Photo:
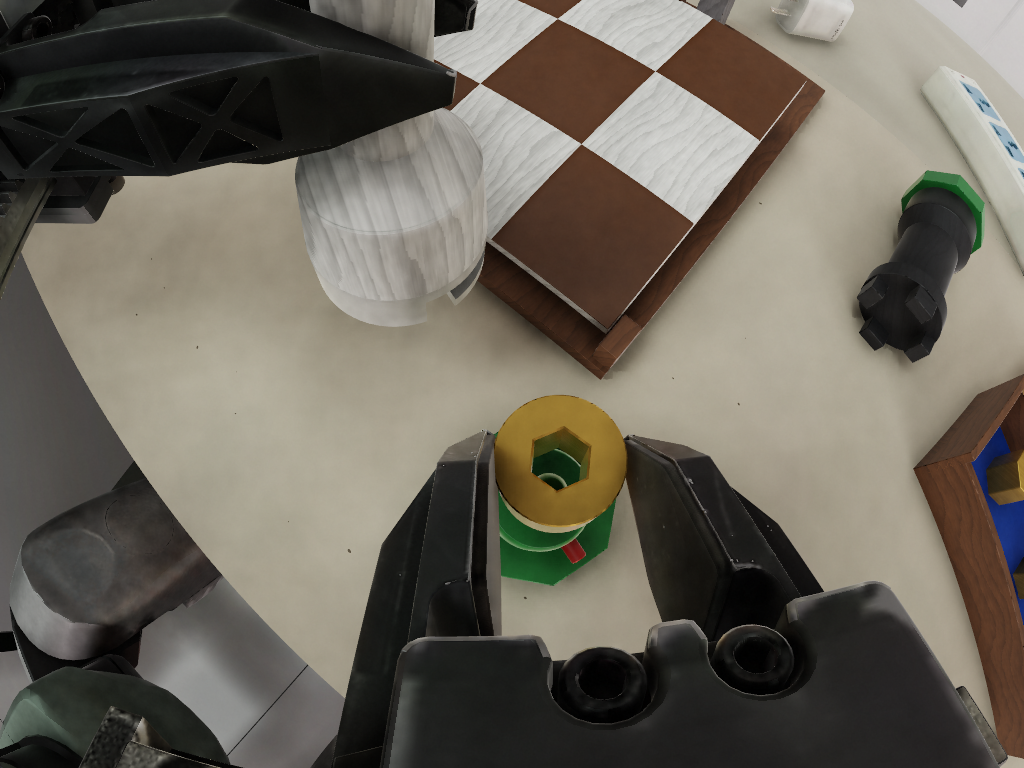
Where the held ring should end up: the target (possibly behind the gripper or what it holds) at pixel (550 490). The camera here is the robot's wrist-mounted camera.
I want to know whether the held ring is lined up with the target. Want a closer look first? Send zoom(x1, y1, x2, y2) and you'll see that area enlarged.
zoom(440, 370, 630, 560)
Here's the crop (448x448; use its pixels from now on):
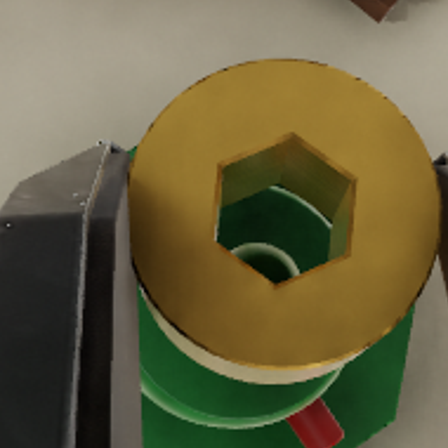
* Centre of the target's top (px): (261, 284)
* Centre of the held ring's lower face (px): (272, 246)
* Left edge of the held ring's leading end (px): (134, 248)
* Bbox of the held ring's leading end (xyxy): [134, 114, 409, 384]
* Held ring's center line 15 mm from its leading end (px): (282, 214)
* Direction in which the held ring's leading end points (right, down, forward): [0.03, 0.35, 0.94]

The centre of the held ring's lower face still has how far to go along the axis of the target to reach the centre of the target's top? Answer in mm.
Hard to tell when looking along the axis: roughly 0 to 12 mm. A look from the side would help.
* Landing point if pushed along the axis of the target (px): (268, 250)
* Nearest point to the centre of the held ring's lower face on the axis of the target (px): (265, 282)

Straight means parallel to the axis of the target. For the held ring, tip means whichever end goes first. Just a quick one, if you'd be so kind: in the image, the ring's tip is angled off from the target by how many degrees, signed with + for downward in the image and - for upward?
+2°

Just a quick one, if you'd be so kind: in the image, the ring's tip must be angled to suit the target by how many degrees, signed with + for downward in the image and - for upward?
-2°

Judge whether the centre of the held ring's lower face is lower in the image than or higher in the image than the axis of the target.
Higher

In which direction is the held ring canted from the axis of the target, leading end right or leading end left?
Right

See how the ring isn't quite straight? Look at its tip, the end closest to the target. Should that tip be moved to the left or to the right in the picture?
Left
